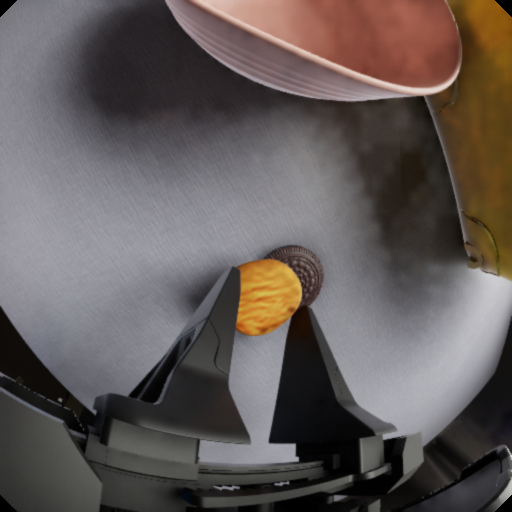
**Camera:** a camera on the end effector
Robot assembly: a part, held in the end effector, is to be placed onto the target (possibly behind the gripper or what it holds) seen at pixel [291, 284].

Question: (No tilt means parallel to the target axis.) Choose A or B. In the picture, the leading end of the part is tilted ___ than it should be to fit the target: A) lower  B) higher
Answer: B

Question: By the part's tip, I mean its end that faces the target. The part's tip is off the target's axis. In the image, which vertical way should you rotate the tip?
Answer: Down

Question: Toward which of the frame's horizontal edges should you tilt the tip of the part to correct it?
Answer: Toward the bottom edge

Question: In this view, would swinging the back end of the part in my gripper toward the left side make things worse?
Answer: No

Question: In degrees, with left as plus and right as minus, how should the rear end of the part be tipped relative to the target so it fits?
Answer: +3°

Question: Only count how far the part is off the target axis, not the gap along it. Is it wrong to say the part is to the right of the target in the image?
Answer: Yes

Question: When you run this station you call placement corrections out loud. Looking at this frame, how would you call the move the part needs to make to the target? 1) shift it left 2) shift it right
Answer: 2

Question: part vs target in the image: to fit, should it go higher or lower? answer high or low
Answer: high
